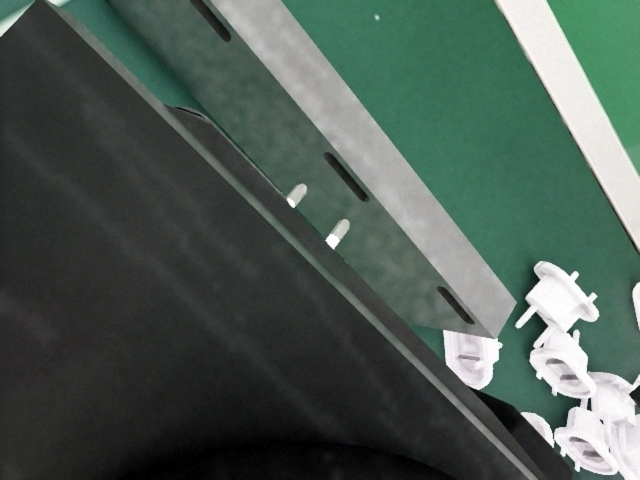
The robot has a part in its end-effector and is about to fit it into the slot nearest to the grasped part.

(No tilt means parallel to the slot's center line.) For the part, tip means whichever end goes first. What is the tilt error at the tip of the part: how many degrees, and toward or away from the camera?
2.6° away from the camera

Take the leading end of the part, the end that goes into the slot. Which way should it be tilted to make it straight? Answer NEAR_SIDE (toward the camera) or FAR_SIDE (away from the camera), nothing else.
NEAR_SIDE

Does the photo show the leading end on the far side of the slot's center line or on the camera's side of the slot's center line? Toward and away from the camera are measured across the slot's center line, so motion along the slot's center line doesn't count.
Camera's side

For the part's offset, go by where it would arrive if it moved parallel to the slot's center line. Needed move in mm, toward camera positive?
-6.9 mm

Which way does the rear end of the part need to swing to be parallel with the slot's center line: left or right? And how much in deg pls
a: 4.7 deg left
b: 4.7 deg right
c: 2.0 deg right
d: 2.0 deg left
d

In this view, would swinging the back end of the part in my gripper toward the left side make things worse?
No

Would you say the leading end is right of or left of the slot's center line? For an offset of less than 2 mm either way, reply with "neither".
neither

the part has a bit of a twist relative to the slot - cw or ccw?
ccw

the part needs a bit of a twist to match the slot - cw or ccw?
cw

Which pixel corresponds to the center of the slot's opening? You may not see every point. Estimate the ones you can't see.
x=346, y=177

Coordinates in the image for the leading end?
x=325, y=203

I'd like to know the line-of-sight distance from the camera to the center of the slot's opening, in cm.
16.2 cm

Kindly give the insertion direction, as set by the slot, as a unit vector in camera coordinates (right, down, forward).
[0.59, -0.72, 0.36]

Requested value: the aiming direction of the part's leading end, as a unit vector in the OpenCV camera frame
[0.55, -0.73, 0.40]

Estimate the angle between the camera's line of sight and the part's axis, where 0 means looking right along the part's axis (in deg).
62.5 deg

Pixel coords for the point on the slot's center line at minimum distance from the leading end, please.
x=319, y=210

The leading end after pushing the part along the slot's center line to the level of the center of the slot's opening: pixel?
x=353, y=170

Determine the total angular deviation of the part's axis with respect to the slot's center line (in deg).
3.3 deg
